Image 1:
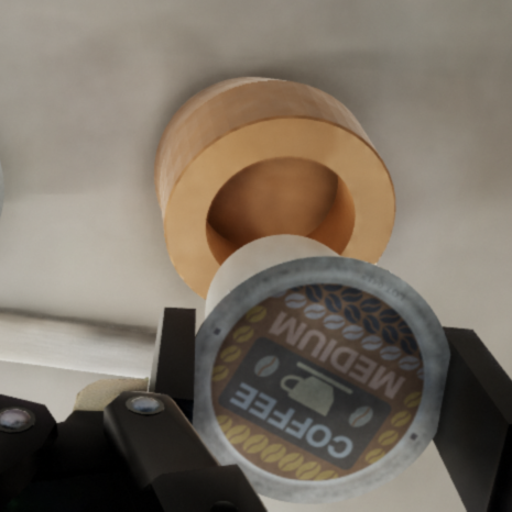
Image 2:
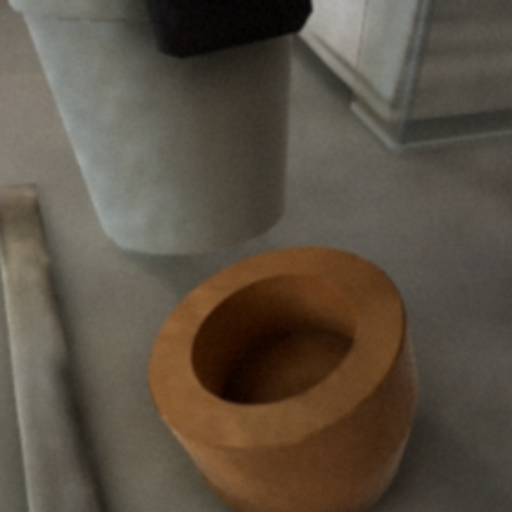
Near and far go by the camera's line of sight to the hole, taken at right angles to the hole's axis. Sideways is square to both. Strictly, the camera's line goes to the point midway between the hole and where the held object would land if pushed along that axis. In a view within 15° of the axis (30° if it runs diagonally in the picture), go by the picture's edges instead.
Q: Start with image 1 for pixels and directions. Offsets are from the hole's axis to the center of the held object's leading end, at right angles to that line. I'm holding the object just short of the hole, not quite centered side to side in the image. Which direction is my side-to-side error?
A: Leftward.

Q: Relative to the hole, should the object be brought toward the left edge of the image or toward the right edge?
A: It should be brought toward the right edge.

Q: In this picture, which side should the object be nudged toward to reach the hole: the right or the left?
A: It should be nudged toward the right.

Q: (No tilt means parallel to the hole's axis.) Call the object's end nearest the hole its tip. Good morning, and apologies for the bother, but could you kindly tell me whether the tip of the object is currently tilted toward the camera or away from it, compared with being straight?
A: Away

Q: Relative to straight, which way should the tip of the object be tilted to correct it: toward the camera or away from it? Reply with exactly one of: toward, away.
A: toward
